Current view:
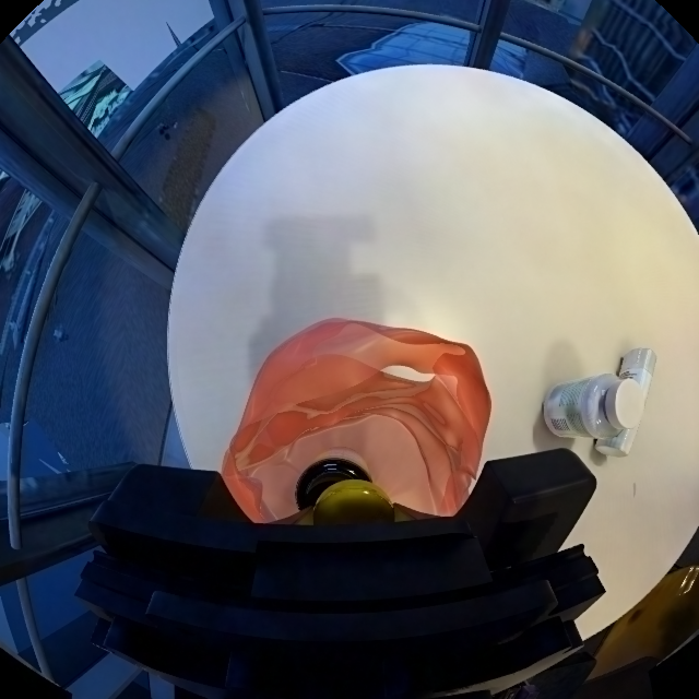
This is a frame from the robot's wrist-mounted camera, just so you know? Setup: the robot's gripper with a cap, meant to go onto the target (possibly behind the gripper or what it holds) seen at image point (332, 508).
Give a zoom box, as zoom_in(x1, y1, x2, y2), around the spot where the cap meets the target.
zoom_in(250, 430, 410, 590)
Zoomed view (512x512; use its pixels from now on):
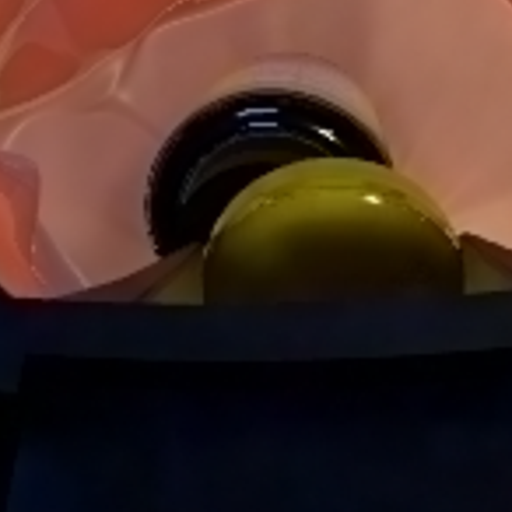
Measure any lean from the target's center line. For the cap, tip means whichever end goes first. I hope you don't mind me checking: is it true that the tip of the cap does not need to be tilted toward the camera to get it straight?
Yes
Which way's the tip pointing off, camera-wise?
Toward the camera.
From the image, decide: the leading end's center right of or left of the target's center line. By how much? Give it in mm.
right, 11.4 mm
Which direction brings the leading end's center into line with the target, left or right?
left
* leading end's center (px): (333, 273)
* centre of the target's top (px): (264, 250)
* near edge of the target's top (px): (273, 161)
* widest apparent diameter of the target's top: 188 px
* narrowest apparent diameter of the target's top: 171 px
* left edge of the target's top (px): (171, 238)
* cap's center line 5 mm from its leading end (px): (333, 287)
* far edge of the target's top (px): (255, 334)
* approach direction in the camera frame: [0.01, 0.20, 0.98]
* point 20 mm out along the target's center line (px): (256, 287)
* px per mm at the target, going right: 6.0
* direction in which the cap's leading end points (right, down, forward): [0.00, 0.07, 1.00]
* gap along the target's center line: 13.2 mm
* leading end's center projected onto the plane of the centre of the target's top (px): (332, 250)
